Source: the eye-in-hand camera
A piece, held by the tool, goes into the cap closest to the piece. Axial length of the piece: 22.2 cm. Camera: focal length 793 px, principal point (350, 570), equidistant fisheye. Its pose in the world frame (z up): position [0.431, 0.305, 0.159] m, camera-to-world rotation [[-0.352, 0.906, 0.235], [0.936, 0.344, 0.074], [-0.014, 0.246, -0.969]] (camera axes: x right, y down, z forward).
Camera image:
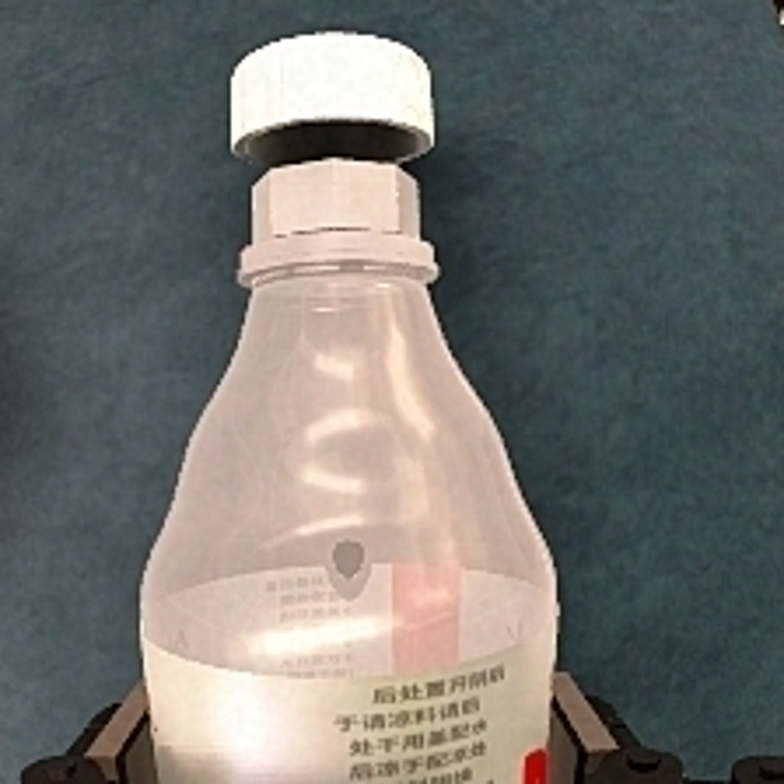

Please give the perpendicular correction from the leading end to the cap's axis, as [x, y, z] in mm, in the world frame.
[0.0, 0.0, 2.9]
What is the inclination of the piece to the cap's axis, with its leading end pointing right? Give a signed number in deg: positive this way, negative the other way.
0
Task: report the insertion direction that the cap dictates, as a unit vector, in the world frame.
[-0.92, -0.38, 0.00]
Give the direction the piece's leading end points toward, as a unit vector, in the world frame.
[-0.92, -0.38, -0.04]
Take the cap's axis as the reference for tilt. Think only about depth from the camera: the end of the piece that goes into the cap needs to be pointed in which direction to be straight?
Toward the camera
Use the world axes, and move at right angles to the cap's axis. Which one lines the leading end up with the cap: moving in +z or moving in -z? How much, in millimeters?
+z, 2.9 mm
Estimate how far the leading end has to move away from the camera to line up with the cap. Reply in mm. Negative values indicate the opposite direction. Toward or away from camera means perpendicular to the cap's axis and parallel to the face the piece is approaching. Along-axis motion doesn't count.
-2.9
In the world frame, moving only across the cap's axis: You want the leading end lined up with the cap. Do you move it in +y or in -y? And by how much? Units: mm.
0.0 mm
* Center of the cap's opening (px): (332, 146)
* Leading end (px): (334, 183)
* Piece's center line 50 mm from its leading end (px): (343, 488)
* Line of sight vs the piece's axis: 74 degrees
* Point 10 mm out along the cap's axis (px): (334, 205)
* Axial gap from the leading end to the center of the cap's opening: 5.5 mm
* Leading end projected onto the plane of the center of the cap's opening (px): (333, 151)
